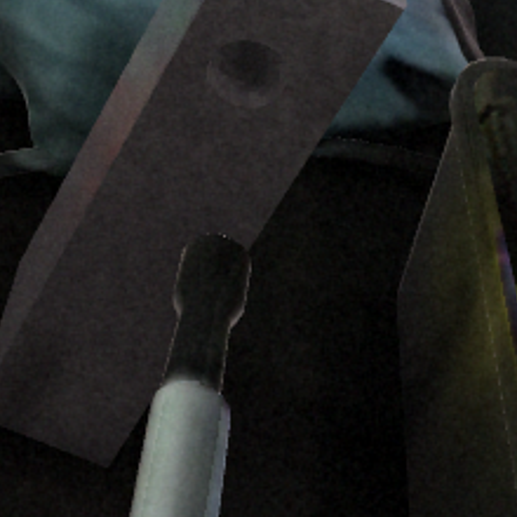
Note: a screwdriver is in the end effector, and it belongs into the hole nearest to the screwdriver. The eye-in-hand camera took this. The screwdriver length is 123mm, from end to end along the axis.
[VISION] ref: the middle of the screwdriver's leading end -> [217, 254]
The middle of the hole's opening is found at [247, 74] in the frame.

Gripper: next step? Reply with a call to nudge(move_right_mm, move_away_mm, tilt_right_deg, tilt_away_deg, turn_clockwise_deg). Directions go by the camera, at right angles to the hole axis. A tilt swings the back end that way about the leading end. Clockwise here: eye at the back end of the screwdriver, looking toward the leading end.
nudge(1.1, 0.0, 2, -5, 0)
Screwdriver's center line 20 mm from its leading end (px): [181, 481]
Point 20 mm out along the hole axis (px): [234, 204]

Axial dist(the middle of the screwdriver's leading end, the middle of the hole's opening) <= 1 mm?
No
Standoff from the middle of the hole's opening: 26.4 mm
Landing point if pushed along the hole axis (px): [237, 73]
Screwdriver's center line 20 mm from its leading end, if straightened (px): [193, 466]
